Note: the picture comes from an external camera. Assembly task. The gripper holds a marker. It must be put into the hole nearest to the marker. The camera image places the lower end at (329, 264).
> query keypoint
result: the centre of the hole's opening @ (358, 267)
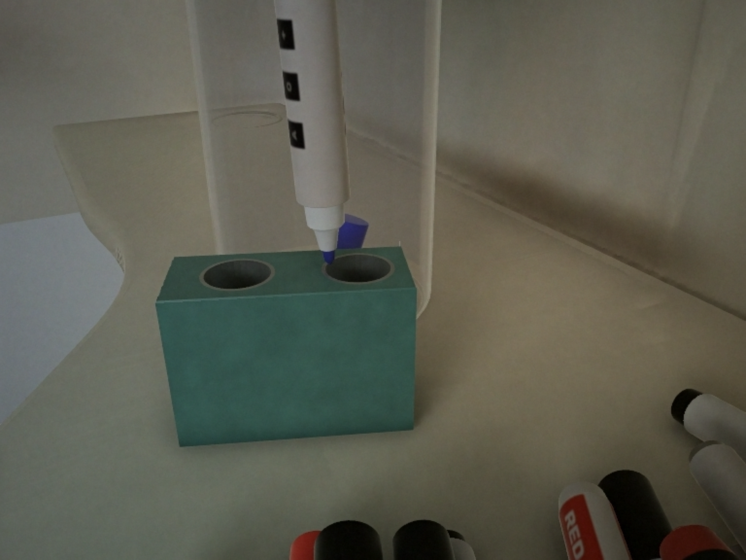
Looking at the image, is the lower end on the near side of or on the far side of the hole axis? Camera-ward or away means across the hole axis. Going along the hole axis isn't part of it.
far side

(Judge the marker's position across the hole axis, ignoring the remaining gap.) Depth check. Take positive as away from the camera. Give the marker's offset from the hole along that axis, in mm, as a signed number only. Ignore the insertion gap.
+3.0

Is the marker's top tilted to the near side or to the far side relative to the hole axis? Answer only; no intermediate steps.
near side

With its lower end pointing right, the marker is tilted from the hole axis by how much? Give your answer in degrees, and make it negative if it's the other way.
+3
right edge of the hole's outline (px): (390, 267)
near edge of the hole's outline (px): (359, 282)
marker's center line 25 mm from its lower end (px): (323, 193)
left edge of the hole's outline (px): (325, 268)
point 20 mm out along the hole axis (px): (357, 210)
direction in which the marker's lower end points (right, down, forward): [0.05, 0.88, 0.47]

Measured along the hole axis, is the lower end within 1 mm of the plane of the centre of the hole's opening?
yes
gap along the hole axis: 0.4 mm
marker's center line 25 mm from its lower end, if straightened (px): (326, 192)
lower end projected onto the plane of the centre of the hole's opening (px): (329, 264)
